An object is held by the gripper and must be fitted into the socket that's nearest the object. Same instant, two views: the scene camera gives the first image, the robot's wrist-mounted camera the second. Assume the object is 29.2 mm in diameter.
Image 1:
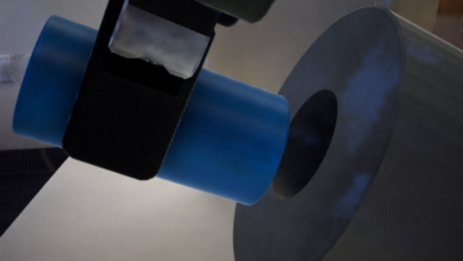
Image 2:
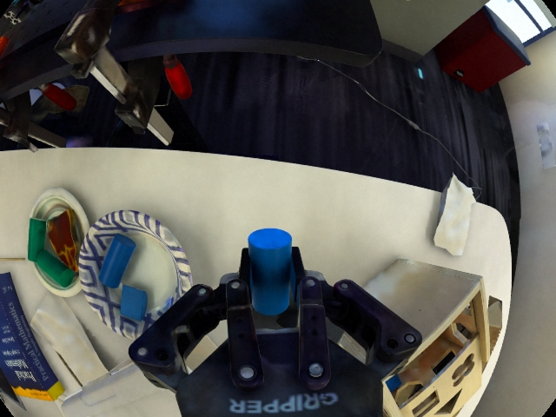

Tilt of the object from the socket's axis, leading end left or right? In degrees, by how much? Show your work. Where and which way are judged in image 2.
Leading end at [270, 302]
50 mm back along its center line: [270, 250]
If it were straight, that would be at [269, 254]
The difference has a component of 0.1 px right
At about 1.49 px/mm, that's 0.1 / 1.49 = 0.1 mm
Its tail end leans asin(0.1 / 50) = 0° that way
Answer: 0°

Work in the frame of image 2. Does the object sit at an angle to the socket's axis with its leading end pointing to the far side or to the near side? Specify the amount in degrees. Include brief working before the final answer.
If it were straight, the object would be seen about 40° from end-on
It's seen about 45° from end-on
Its tail end leans 45 - 40 = 5° to the far side, so its leading end points to the near side
Answer: 5° to the near side

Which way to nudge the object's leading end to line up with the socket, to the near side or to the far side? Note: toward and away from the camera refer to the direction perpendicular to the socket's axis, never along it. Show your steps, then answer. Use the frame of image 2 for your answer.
Image 2: leading end at [270, 302], socket at [294, 313]
Image 1: leading end at [265, 150], socket at [303, 143]
Let g be the gap along the axis, d the offset away from image 2's camera, and s the offset to the right in image 2
s ≈ -20.0 mm
In image 2 it looks 7.4 mm out along the axis: 0.6 g + 0.8 d + 0.06 s = 7.4
In image 1 it looks 7.9 mm out along the axis: 0.92 g + 0.14 d + 0.36 s = 7.9
Solving: g = 16.7 mm, d = -1.8 mm
Answer: far side

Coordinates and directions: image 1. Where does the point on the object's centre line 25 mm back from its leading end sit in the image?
[173, 120]

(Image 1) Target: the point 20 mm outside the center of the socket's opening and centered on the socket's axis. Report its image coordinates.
[244, 116]

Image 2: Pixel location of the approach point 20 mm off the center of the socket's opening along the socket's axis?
[296, 298]

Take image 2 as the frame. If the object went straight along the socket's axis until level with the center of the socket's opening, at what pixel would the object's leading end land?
[271, 314]

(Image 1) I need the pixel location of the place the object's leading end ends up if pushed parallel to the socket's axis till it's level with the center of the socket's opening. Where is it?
[319, 174]

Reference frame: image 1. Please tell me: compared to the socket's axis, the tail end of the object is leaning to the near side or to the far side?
far side

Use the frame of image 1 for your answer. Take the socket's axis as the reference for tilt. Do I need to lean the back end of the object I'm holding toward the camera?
Yes.

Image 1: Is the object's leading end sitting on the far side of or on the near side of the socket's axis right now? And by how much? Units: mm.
19.1 mm to the near side

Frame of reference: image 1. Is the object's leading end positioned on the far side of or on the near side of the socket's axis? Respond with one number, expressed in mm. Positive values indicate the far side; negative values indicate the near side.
-19.1
